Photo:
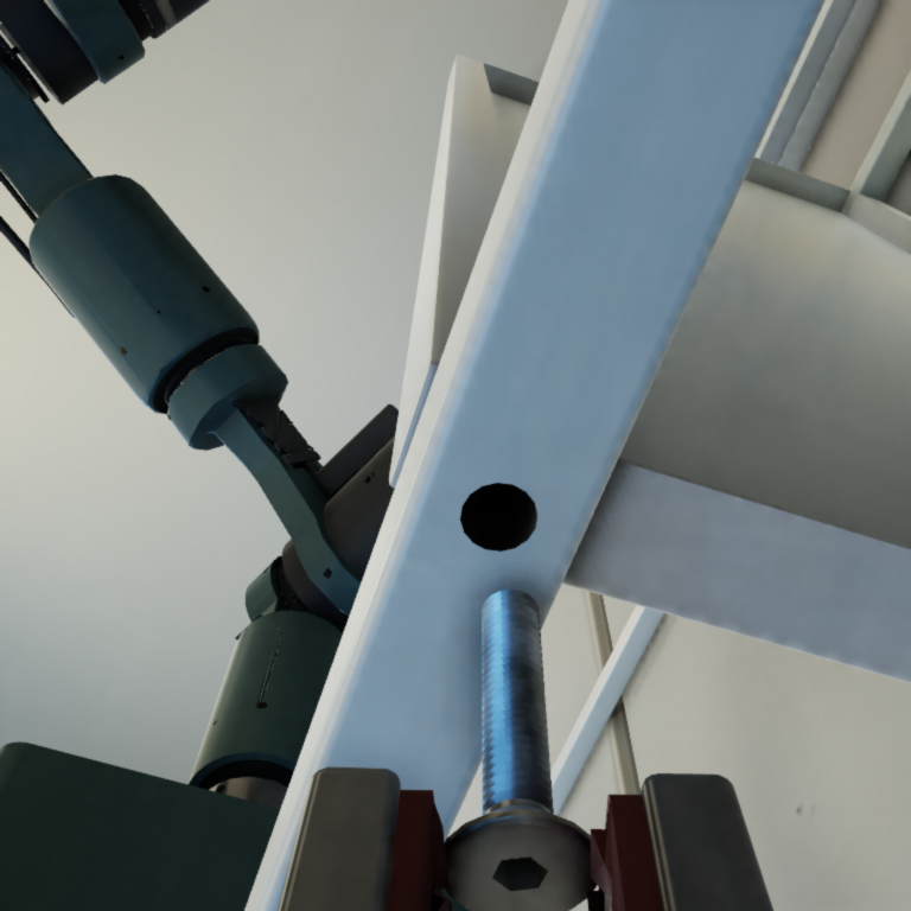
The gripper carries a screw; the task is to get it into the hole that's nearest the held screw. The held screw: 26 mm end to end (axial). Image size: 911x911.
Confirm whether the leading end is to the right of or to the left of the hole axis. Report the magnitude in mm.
Right, 0.4 mm
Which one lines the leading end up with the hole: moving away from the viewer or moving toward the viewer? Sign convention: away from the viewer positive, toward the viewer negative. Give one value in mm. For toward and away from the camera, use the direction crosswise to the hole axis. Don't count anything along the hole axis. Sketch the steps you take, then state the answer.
Leading end at (510, 607), hole at (499, 517)
Gap along the axis ≈ 2.4 mm
Pushed straight in, it lands at (509, 592)
Its miss has a component of 75.5 px away from the viewer
Scale that way ≈ 10.32 px/mm
Offset = 75.5 / 10.32 = 7.3 mm
=> -7.3
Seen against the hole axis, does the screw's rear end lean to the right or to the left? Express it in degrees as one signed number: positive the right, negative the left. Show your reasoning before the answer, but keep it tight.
Leading end at (510, 607)
20 mm back along its center line: (517, 799)
If it were straight, that would be at (523, 771)
The difference has a component of 7.8 px to the left
At about 14.97 px/mm, that's 7.8 / 14.97 = 0.5 mm
Its rear end leans asin(0.5 / 20) = 1° that way, so its leading end points to the right
=> -1
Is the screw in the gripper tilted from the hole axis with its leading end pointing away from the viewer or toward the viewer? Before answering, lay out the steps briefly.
Leading end at (510, 607)
20 mm back along its center line: (517, 799)
If it were straight, that would be at (523, 771)
The difference has a component of 29.7 px away from the viewer
At about 11.67 px/mm, that's 29.7 / 11.67 = 2.5 mm
Its rear end leans asin(2.5 / 20) = 7° that way, so its leading end points toward the viewer
=> Toward
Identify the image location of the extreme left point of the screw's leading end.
(481, 608)
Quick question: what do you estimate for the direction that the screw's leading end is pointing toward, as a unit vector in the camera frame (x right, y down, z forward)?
[0.02, -0.53, 0.85]
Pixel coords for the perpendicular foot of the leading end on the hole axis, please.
(500, 530)
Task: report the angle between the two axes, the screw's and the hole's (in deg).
7°
